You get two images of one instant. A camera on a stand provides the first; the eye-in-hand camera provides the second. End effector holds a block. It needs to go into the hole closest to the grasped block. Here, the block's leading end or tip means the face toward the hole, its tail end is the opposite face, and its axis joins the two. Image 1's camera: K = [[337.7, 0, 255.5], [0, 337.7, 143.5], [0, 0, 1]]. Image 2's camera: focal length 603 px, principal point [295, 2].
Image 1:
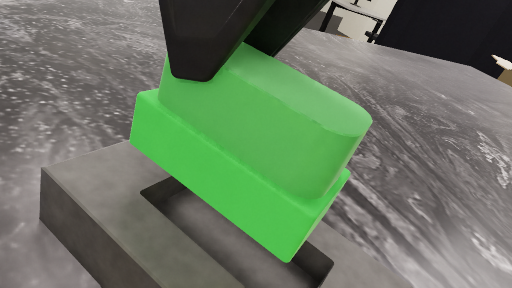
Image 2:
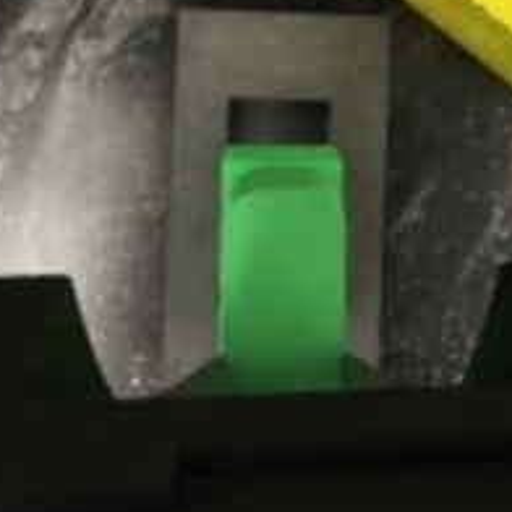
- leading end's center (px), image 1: [229, 177]
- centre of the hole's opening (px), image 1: [238, 228]
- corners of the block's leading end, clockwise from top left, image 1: [126, 141], [190, 119], [326, 212], [286, 265]
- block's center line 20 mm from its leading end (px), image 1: [249, 128]
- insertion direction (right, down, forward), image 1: [-0.34, 0.80, 0.50]
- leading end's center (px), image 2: [279, 255]
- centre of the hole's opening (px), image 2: [275, 203]
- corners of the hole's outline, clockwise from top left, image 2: [226, 96], [333, 100], [324, 309], [217, 307]
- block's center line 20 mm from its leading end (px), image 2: [281, 286]
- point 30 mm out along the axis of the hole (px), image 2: [277, 237]
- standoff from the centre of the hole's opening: 16.5 mm
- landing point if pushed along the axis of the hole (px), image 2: [278, 235]
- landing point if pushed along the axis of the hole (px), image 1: [215, 212]
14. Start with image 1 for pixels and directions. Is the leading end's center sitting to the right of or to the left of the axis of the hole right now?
left
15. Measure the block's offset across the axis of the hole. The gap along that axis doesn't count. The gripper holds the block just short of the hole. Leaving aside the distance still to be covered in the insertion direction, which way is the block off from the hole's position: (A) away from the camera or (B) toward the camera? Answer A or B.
A
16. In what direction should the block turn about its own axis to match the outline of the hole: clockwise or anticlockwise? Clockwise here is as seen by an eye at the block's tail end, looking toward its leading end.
clockwise
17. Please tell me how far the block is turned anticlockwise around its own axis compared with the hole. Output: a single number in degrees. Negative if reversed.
1.8
